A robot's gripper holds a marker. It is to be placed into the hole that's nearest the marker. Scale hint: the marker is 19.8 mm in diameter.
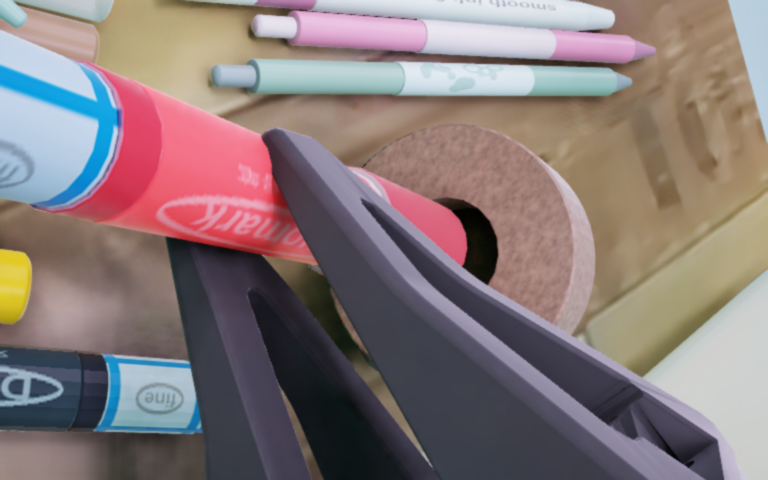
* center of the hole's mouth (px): (443, 253)
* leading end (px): (424, 247)
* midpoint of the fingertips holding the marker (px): (235, 174)
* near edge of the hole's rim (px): (495, 269)
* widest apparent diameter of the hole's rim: 112 px
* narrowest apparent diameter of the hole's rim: 105 px
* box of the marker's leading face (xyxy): [383, 202, 468, 292]
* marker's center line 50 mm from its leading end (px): (324, 216)
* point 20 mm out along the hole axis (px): (409, 242)
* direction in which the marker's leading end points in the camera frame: [0.38, 0.11, 0.92]
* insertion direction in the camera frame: [0.40, 0.12, 0.91]
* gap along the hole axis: 2.3 mm
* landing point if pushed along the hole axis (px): (428, 248)
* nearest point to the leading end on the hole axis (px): (440, 252)
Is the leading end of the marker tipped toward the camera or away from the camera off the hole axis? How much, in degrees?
away, 1 degree
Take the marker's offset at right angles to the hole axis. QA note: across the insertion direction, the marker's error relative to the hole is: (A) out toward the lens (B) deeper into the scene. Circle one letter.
B
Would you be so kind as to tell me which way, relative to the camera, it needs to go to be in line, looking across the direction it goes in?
Toward the camera
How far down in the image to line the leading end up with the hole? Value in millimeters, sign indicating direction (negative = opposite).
0.0
